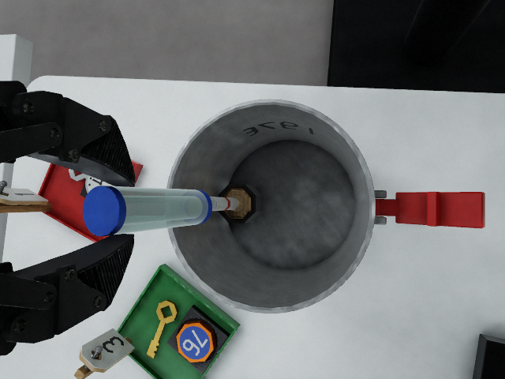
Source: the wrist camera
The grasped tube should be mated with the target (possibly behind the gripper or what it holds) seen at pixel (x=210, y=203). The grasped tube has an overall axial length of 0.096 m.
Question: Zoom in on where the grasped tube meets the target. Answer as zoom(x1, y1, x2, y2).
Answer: zoom(160, 160, 260, 260)
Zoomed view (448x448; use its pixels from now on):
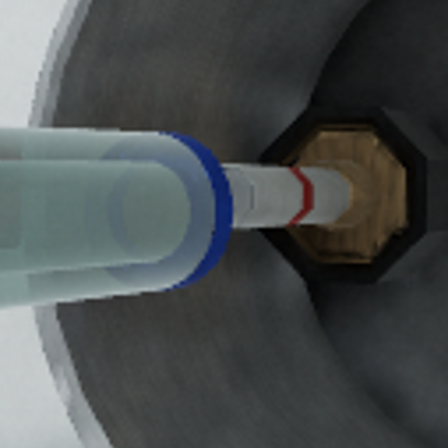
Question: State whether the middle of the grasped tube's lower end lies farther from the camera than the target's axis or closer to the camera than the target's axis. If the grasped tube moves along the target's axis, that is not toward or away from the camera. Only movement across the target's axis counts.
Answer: farther
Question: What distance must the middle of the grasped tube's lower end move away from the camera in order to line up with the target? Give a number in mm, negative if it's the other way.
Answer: -5.8
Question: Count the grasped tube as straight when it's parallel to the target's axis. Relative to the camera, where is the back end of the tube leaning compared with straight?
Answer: Away from the camera
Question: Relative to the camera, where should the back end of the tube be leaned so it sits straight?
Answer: Toward the camera
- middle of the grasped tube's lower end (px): (167, 210)
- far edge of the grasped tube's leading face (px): (102, 211)
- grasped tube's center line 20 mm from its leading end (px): (100, 213)
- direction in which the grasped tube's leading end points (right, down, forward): [0.41, 0.02, 0.91]
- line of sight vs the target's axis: 20.0°
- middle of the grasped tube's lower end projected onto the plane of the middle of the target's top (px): (195, 209)
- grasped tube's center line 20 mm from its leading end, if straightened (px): (121, 212)
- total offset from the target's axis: 6.3 mm
